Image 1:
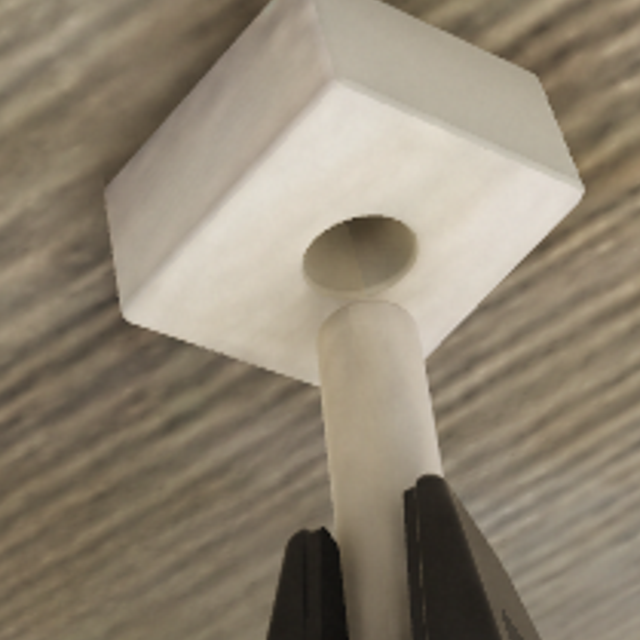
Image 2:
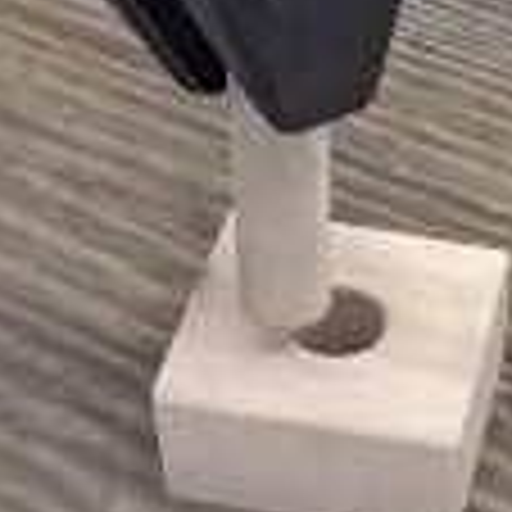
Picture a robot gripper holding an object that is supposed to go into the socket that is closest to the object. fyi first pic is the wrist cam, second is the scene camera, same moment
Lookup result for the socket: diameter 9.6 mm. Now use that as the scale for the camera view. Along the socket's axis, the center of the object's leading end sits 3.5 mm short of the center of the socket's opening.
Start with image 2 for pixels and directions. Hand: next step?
Tilt the object's back end 7° nearer to the camera, pivoting on its leading end. Shift the object 5.0 mm to the right and 1.8 mm further from the camera. Then guide it straight in.
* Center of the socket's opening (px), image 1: [360, 260]
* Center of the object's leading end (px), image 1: [366, 333]
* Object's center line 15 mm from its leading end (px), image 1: [388, 475]
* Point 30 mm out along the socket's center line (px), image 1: [446, 567]
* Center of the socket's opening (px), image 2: [336, 318]
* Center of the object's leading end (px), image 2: [284, 306]
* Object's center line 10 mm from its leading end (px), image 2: [282, 217]
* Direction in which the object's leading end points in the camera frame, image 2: [-0.05, 0.69, 0.72]
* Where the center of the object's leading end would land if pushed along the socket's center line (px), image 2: [286, 332]
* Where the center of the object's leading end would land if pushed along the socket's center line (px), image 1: [358, 302]

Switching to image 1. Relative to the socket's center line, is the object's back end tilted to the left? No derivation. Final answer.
Yes

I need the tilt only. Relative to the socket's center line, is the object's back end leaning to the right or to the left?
Left
